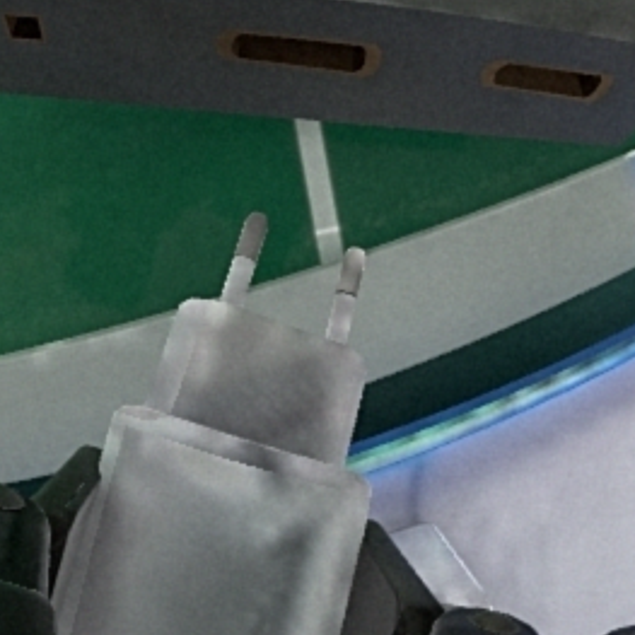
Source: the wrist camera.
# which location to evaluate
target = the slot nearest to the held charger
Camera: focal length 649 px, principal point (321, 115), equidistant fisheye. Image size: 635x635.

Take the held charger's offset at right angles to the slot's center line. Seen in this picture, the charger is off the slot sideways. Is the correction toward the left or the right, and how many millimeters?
Toward the left, 1.4 mm

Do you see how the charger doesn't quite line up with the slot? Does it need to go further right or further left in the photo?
It needs to go further left.

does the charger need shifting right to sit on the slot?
no

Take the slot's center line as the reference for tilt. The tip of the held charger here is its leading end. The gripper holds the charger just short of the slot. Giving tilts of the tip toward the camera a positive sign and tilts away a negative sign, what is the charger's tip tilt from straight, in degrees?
-2.3°

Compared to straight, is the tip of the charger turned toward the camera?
No

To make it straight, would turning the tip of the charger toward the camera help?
Yes

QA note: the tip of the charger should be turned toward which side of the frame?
Left

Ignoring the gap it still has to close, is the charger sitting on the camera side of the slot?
No

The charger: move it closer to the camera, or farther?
Closer
